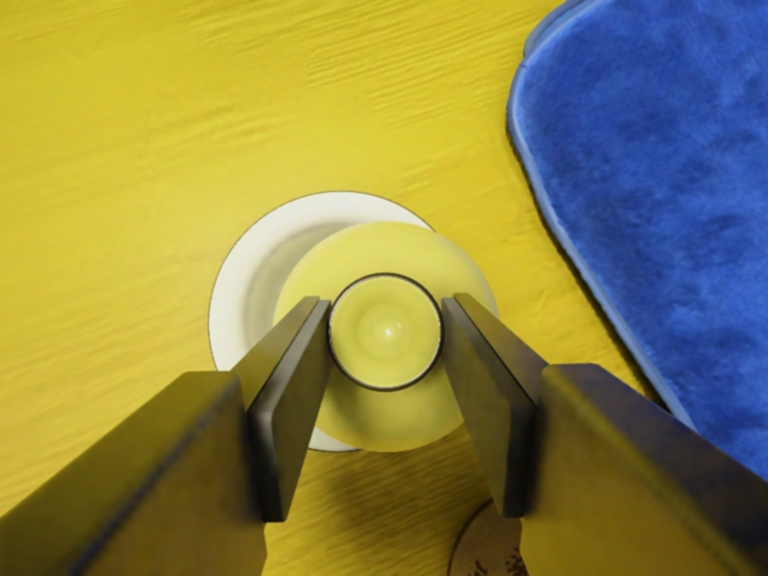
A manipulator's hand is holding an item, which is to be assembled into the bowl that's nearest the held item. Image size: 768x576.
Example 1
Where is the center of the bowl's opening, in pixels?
(342, 315)

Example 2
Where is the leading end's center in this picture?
(386, 330)

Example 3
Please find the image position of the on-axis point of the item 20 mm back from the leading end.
(385, 330)

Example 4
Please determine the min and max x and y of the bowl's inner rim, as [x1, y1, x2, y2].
[215, 196, 464, 445]

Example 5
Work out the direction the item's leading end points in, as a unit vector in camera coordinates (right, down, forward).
[0.01, 0.13, 0.99]

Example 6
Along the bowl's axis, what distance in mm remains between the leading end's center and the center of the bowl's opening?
Hard to tell from nearly end-on: about 0 to 8 mm. A look from the side would settle it.

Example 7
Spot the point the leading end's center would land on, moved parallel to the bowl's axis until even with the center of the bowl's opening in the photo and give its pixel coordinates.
(385, 330)

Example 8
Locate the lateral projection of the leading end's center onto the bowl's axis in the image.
(341, 314)

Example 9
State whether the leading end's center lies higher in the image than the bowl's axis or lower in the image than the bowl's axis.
Lower

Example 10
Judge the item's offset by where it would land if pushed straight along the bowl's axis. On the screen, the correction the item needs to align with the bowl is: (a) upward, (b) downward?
(a) upward

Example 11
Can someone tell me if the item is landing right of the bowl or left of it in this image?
It's landing right of it.

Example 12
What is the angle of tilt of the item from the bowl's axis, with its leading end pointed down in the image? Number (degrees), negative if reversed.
0

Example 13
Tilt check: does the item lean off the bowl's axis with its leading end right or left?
Right

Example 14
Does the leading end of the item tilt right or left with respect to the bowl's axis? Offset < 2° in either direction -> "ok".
Right
